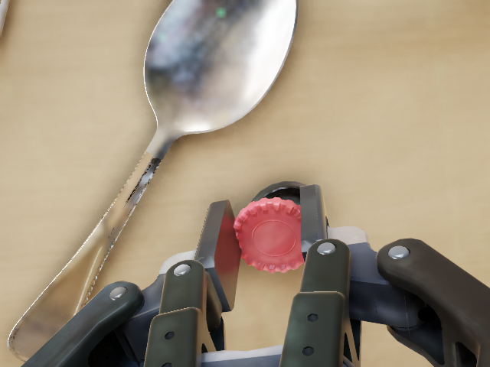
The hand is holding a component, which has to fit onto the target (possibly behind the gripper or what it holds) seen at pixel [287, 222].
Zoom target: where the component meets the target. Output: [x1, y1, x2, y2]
[150, 130, 340, 320]
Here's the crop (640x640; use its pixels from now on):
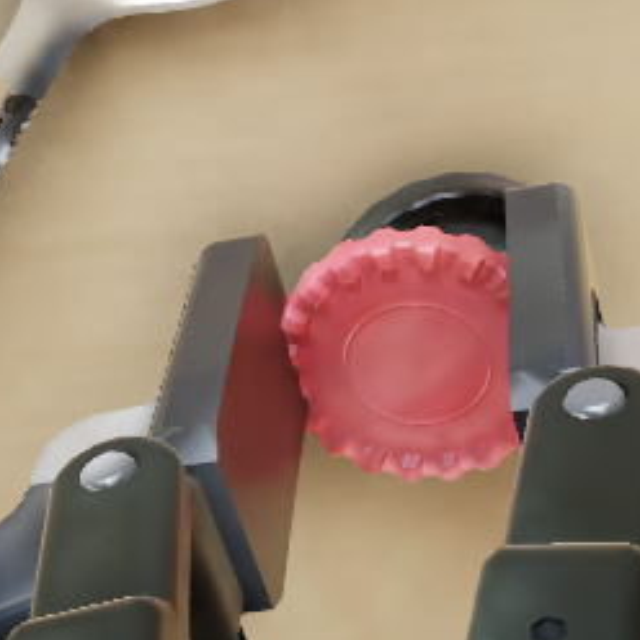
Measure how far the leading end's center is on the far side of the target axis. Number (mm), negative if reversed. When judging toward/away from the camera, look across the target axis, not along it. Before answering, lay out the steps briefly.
Leading end at (419, 344), target at (463, 310)
Gap along the axis ≈ 7.5 mm
Pushed straight on, it lands at (408, 308)
Its miss has a component of 19.4 px towards the camera
Scale that way ≈ 7.02 px/mm
Offset = 19.4 / 7.02 = 2.8 mm
Answer: -2.8
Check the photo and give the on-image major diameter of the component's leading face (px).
281 px
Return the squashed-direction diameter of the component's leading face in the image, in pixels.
230 px
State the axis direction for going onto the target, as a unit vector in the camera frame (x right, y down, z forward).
[-0.12, -0.47, 0.88]
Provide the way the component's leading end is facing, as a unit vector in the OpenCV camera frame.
[0.11, -0.48, 0.87]
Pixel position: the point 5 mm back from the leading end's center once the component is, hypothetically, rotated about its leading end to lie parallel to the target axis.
(427, 369)
